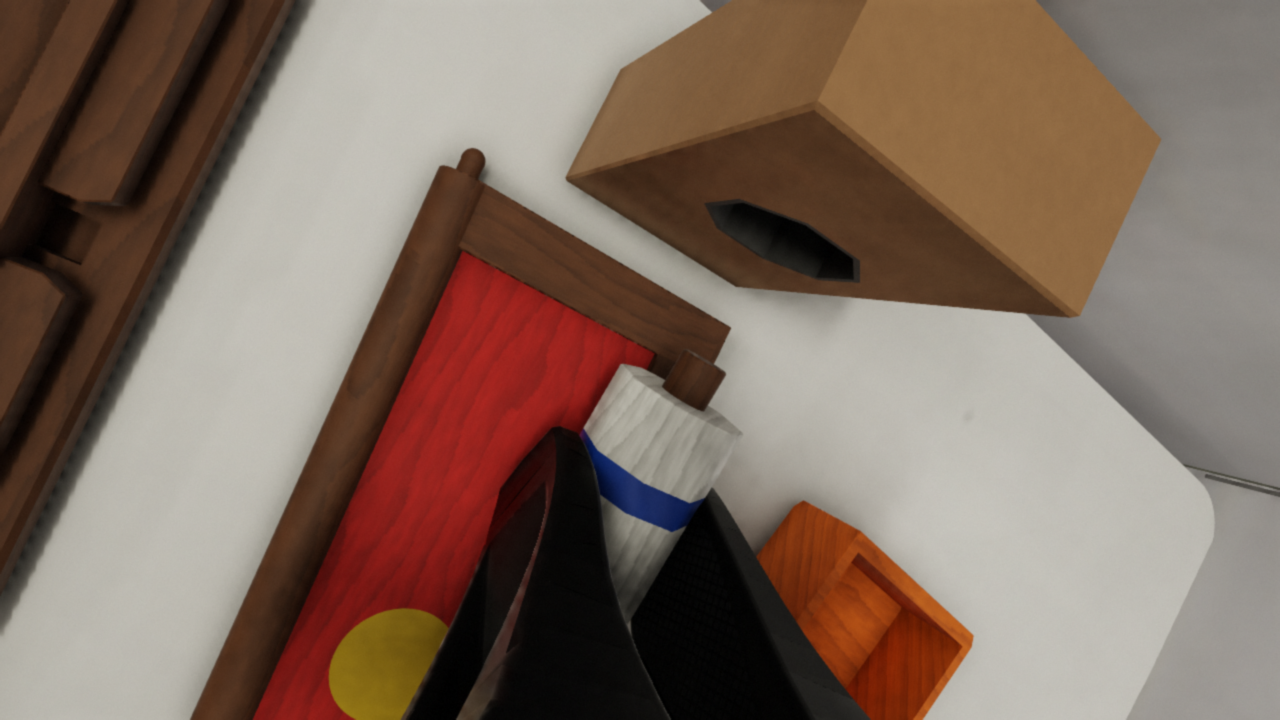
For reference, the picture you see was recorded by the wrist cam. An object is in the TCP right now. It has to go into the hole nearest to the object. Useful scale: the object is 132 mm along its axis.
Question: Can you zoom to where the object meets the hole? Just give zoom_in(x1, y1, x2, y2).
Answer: zoom_in(480, 170, 980, 670)
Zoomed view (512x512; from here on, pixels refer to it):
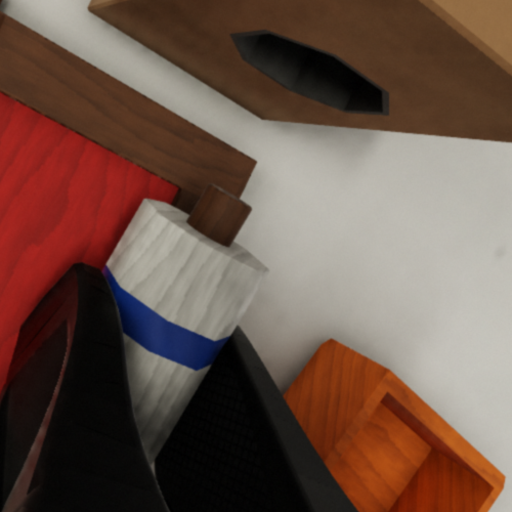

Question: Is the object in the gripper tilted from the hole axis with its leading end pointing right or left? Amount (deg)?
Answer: Right, 5°

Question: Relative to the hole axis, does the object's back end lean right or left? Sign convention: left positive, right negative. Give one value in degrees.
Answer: +5

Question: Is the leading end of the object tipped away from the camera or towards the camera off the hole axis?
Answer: Towards

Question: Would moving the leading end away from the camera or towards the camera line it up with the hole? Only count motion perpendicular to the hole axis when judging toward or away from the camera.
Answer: Towards

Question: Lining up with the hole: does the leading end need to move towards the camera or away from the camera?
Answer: Towards

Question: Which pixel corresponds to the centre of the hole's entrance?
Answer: (309, 74)

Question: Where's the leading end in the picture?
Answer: (231, 195)

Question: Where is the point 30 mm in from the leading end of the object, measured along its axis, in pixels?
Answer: (146, 337)

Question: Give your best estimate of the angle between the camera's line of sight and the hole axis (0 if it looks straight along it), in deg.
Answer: 74°

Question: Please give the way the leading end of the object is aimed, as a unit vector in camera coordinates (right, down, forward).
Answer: [0.50, -0.86, -0.11]

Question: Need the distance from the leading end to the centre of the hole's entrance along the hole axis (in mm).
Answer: 24.5 mm

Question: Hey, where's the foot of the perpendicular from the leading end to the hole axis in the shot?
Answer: (247, 201)

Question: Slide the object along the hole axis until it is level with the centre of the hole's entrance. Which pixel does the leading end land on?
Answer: (291, 72)
